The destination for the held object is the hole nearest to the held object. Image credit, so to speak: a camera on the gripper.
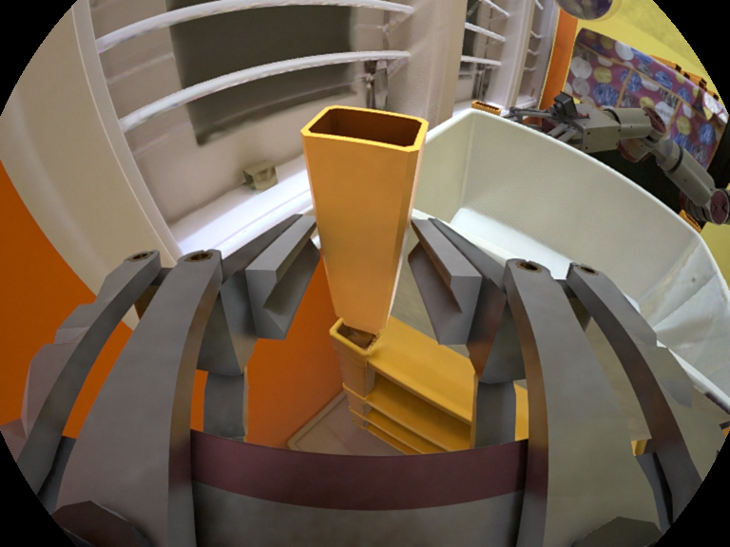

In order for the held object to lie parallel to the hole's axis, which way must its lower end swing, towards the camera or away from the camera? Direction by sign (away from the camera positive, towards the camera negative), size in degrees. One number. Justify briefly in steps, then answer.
Lower end at [363, 319]
50 mm back along its center line: [364, 284]
If it were straight, that would be at [363, 274]
The difference has a component of 8.9 px towards the camera
At about 1.44 px/mm, that's 8.9 / 1.44 = 6.2 mm
Its upper end leans asin(6.2 / 50) = 7° that way, so its lower end points away from the camera
Final answer: -7

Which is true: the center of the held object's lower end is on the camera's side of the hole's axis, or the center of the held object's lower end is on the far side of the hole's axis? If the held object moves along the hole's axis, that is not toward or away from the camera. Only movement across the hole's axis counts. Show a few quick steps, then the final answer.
Lower end at [363, 319], hole at [355, 332]
Gap along the axis ≈ 28.3 mm
Pushed straight in, it lands at [363, 337]
Its miss has a component of 4.9 px towards the camera
Scale that way ≈ 1.12 px/mm
Offset = 4.9 / 1.12 = 4.4 mm
Final answer: camera's side

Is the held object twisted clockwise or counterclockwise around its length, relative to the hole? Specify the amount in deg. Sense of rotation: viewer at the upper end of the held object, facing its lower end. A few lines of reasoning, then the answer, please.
Across its lower end, its midline runs from [346, 314] to [381, 325]
Matched to the hole, that would run from [348, 310] to [379, 329]
So it's rolled about 17° counterclockwise
Final answer: counterclockwise, 17°

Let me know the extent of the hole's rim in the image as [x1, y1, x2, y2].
[335, 316, 375, 349]

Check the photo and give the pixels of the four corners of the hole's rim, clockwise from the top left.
[347, 316], [375, 333], [362, 349], [335, 331]

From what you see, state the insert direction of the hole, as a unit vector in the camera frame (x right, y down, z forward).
[0.00, 0.63, 0.77]

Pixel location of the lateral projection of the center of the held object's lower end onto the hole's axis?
[354, 314]

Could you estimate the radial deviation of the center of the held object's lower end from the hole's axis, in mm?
8.1 mm
